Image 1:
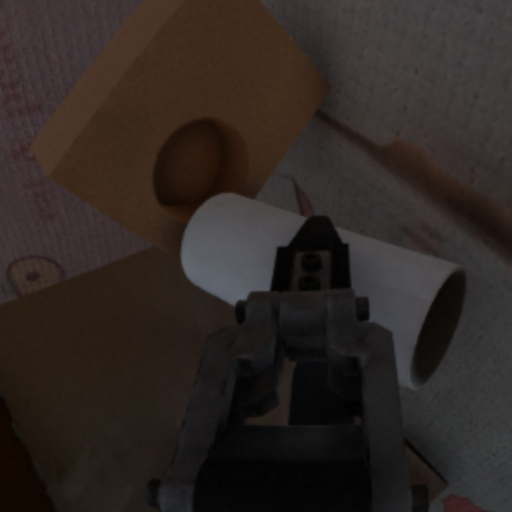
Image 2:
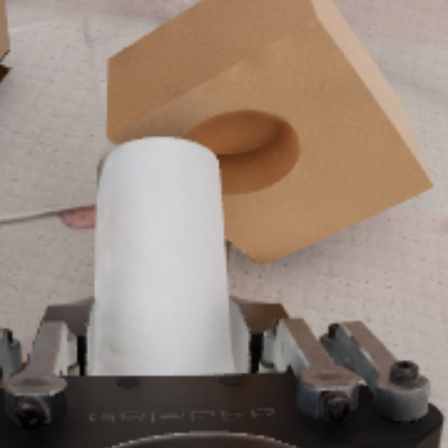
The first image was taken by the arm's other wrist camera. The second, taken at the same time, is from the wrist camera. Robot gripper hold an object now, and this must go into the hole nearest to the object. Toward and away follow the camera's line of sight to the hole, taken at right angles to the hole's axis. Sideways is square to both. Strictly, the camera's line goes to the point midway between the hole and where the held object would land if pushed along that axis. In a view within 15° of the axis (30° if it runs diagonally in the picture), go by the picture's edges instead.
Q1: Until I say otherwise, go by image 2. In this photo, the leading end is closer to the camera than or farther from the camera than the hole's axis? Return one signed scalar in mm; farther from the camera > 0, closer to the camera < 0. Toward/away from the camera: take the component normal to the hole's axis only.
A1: -5.6

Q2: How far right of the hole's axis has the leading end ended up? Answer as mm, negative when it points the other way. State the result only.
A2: -28.6

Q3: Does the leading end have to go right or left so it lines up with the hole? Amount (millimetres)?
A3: 28.6 mm right

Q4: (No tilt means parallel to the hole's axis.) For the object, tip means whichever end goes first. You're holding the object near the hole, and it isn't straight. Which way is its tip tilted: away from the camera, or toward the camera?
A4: toward

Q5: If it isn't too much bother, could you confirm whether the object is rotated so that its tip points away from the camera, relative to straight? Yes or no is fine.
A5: No

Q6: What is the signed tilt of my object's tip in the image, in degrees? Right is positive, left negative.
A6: 1.8°

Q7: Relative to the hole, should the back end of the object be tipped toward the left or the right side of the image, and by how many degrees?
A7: Toward the right side, 1.8 degrees

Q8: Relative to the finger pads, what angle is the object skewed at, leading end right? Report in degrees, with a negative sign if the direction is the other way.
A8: -0.1
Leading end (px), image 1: (220, 241)
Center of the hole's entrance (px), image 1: (203, 171)
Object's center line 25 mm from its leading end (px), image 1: (264, 260)
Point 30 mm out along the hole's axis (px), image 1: (243, 195)
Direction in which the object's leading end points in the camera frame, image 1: [-0.78, -0.16, 0.61]
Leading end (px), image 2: (158, 169)
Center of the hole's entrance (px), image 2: (238, 155)
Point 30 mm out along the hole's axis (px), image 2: (248, 223)
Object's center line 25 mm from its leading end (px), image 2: (159, 235)
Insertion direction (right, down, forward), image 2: [0.02, -0.71, 0.70]
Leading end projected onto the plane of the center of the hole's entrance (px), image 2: (157, 152)
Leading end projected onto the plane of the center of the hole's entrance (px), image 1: (210, 234)
